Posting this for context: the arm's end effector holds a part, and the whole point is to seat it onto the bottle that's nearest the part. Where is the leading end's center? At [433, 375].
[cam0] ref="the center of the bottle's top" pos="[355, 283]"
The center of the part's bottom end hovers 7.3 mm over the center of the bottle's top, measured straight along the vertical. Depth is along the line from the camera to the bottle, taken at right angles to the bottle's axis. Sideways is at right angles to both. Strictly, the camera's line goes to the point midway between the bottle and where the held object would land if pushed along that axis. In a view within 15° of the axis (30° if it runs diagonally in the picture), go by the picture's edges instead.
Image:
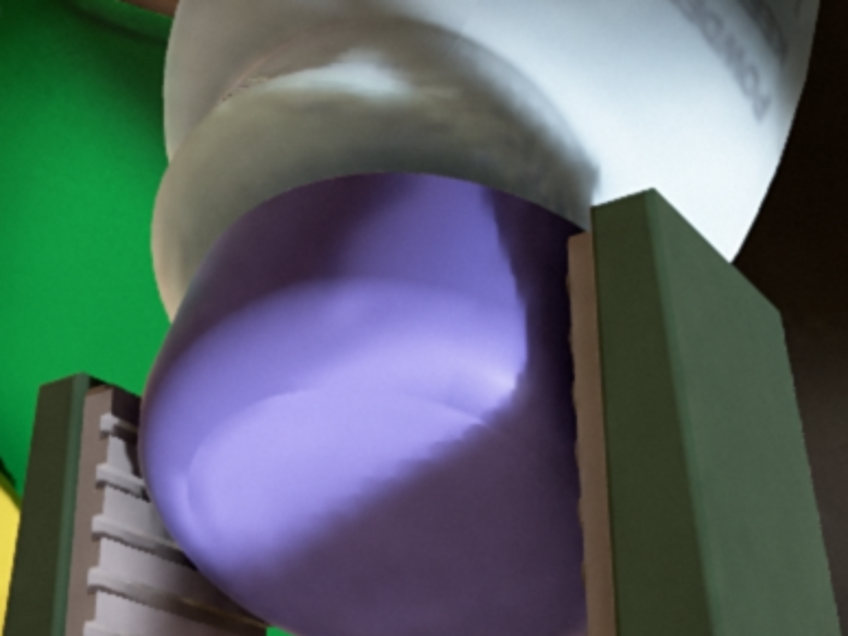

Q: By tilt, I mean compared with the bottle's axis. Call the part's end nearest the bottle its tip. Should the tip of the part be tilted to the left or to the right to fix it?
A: The tip should be tilted to the right.
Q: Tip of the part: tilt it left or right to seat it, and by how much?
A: Right by 9°
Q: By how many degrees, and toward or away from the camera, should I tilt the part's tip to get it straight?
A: 11 degrees, away from the camera.
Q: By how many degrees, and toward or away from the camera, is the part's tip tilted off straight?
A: 11 degrees, toward the camera.
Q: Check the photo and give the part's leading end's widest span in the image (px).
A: 513 px
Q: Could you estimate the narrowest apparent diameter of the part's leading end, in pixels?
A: 355 px
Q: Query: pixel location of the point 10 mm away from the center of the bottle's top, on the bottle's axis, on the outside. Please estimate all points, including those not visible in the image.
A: [319, 340]
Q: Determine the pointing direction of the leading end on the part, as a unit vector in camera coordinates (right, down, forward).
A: [0.18, -0.70, 0.69]
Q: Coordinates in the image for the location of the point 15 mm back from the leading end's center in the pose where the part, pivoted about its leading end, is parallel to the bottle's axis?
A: [382, 477]
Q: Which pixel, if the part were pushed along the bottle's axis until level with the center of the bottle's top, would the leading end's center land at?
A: [454, 332]
